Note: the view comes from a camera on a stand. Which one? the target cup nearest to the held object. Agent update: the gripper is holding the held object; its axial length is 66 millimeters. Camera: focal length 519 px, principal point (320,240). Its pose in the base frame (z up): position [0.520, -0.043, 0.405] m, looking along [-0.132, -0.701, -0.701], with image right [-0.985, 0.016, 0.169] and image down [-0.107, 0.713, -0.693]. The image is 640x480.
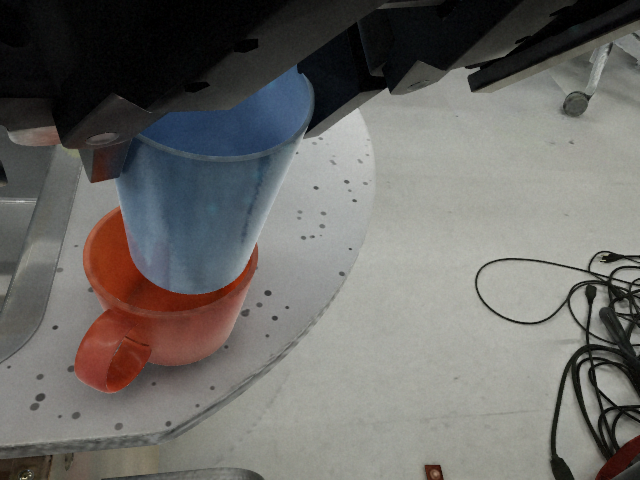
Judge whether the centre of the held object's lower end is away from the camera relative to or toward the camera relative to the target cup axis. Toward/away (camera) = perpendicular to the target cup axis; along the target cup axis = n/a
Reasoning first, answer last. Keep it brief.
Lower end at (191,243), target cup at (173,247)
Gap along the axis ≈ 11.9 mm
Pushed straight in, it lands at (191,267)
Its miss has a component of 20.9 px toward the camera
Scale that way ≈ 2.17 px/mm
Offset = 20.9 / 2.17 = 9.6 mm
Answer: Toward
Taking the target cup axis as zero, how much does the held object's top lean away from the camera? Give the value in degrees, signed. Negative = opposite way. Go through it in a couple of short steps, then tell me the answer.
Lower end at (191,243)
50 mm back along its center line: (203,129)
If it were straight, that would be at (190,108)
The difference has a component of 18.2 px toward the camera
At about 2.27 px/mm, that's 18.2 / 2.27 = 8.0 mm
Its top leans asin(8.0 / 50) = 9° that way, so its lower end points away from the camera
Answer: -9
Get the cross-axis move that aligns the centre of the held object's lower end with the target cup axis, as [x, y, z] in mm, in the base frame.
[7.4, -8.4, 0.0]
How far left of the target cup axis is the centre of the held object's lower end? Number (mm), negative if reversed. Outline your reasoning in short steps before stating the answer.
Lower end at (191,243), target cup at (173,247)
Gap along the axis ≈ 11.9 mm
Pushed straight in, it lands at (191,267)
Its miss has a component of 17.4 px right
Scale that way ≈ 3.02 px/mm
Offset = 17.4 / 3.02 = 5.8 mm
Answer: -5.8
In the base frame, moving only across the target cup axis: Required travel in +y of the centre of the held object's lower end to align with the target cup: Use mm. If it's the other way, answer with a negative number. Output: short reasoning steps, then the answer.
Move right ≈ -5.7 mm, along [-0.98, -0.18, 0.00]
Move away from the camera ≈ 9.6 mm, along [0.18, -0.98, 0.00]
y: -5.7 × -0.18 + 9.6 × -0.98 = -8.4 mm
Answer: -8.4
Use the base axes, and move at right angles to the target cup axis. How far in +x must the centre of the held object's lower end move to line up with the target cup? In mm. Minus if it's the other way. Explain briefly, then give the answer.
Move right ≈ -5.7 mm, along [-0.98, -0.18, 0.00]
Move away from the camera ≈ 9.6 mm, along [0.18, -0.98, 0.00]
x: -5.7 × -0.98 + 9.6 × 0.18 = 7.3 mm
Answer: 7.3
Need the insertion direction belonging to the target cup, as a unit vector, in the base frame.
[0.00, 0.00, -1.00]
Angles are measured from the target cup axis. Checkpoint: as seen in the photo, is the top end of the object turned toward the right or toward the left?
right
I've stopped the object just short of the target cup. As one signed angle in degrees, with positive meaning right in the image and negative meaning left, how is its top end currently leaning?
3°
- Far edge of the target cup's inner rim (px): (173,195)
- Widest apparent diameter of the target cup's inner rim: 162 px
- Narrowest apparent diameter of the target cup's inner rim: 113 px
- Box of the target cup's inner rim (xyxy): [89, 196, 251, 309]
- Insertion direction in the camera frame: [-0.17, 0.69, 0.70]
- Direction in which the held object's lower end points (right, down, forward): [-0.25, 0.57, 0.78]
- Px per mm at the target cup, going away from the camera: 2.1
